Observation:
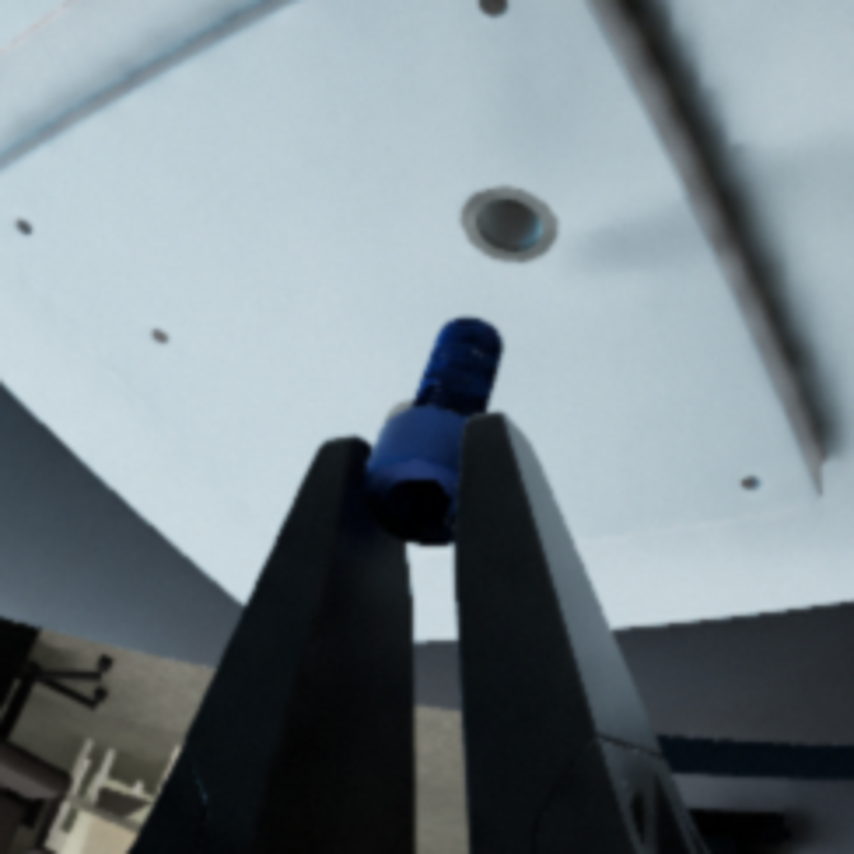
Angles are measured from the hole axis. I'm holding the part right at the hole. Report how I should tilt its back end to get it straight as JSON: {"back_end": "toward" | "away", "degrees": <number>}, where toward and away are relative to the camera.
{"back_end": "away", "degrees": 11.3}

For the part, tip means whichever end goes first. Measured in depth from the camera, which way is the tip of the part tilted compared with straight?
Away from the camera

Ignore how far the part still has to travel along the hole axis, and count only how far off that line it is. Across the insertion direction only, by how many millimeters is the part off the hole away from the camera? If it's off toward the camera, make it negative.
+5.2 mm
